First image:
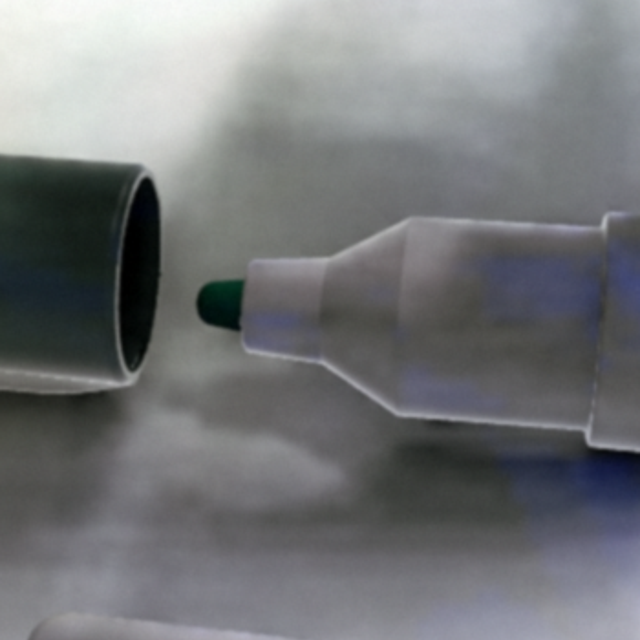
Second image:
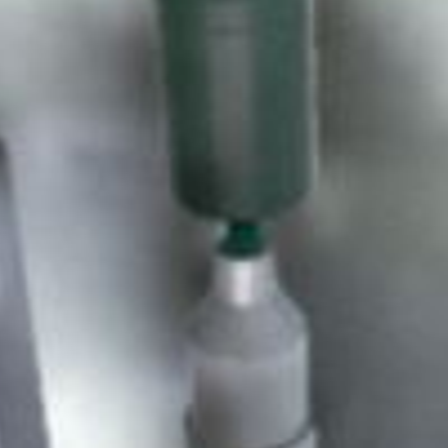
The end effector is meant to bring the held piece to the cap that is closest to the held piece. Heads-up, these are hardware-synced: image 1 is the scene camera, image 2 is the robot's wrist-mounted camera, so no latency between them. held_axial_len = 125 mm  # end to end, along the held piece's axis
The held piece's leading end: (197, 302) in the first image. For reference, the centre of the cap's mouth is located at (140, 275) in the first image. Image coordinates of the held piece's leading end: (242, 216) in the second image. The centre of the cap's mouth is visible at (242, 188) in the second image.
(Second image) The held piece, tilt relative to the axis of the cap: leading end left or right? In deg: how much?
1° right
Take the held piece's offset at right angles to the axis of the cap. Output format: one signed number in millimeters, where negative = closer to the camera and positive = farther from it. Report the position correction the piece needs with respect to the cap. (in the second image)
-1.7
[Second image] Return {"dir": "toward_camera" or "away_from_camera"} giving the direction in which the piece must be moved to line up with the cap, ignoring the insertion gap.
{"dir": "toward_camera"}
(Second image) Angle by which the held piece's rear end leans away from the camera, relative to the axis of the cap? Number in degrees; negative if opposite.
-1
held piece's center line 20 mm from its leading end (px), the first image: (458, 320)
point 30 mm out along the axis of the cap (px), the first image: (533, 306)
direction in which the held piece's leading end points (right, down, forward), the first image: [-0.98, -0.08, 0.16]
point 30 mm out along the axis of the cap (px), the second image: (253, 393)
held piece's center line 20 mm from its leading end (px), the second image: (246, 353)
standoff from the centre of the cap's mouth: 4.6 mm
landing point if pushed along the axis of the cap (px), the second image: (240, 182)
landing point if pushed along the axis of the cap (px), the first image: (139, 297)
